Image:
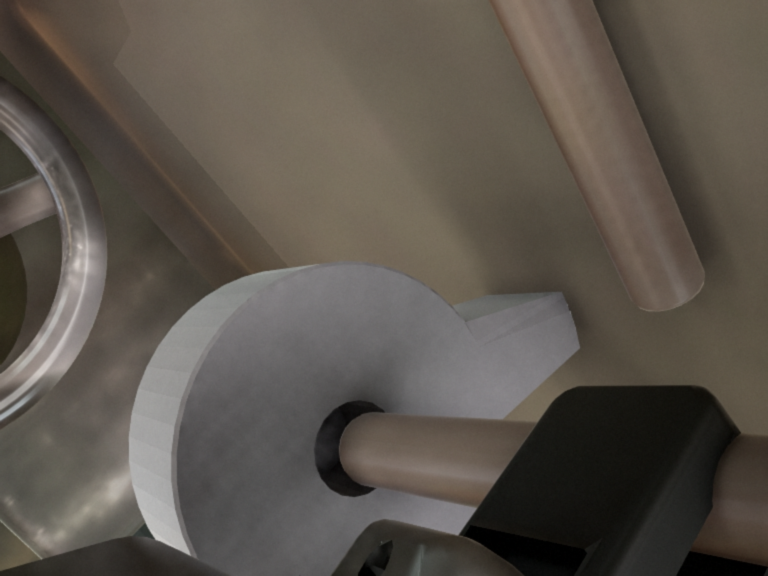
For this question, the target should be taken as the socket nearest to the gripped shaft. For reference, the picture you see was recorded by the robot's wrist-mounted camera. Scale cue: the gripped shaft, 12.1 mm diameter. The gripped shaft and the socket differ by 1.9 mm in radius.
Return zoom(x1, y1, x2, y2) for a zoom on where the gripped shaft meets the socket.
zoom(280, 336, 520, 576)
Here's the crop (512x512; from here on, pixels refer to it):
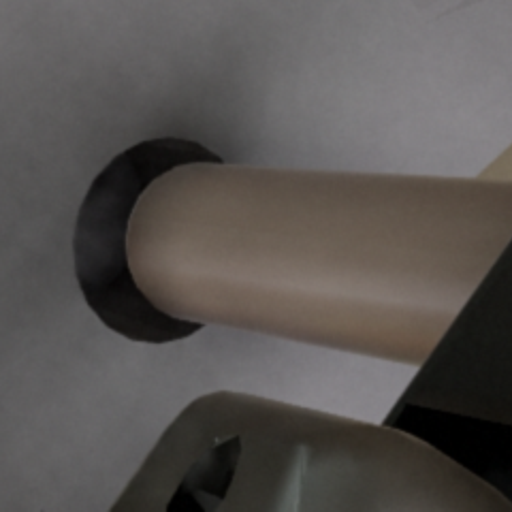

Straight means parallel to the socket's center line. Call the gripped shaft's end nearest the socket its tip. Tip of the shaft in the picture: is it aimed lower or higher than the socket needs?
lower

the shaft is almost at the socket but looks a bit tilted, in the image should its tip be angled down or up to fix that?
its tip should be angled up.

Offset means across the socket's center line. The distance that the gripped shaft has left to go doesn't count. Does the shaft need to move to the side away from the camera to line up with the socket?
No

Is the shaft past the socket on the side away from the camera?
Yes

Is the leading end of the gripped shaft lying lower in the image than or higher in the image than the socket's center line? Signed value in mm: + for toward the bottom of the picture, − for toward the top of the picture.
-0.4

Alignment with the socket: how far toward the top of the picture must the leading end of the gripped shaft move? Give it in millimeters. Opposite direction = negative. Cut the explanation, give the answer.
-0.4
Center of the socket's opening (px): (164, 239)
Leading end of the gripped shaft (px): (188, 240)
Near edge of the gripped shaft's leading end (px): (122, 223)
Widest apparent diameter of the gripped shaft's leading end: 156 px
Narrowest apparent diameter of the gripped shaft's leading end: 130 px
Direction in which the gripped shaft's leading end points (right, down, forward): [-0.53, 0.10, 0.84]
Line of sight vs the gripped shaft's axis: 31.4 deg

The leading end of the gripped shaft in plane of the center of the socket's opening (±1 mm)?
Yes
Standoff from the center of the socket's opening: 0.3 mm
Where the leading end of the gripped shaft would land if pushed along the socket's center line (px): (186, 239)
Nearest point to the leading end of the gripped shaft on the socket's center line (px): (166, 240)
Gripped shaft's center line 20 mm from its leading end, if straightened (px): (334, 276)
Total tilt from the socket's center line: 3.4 deg
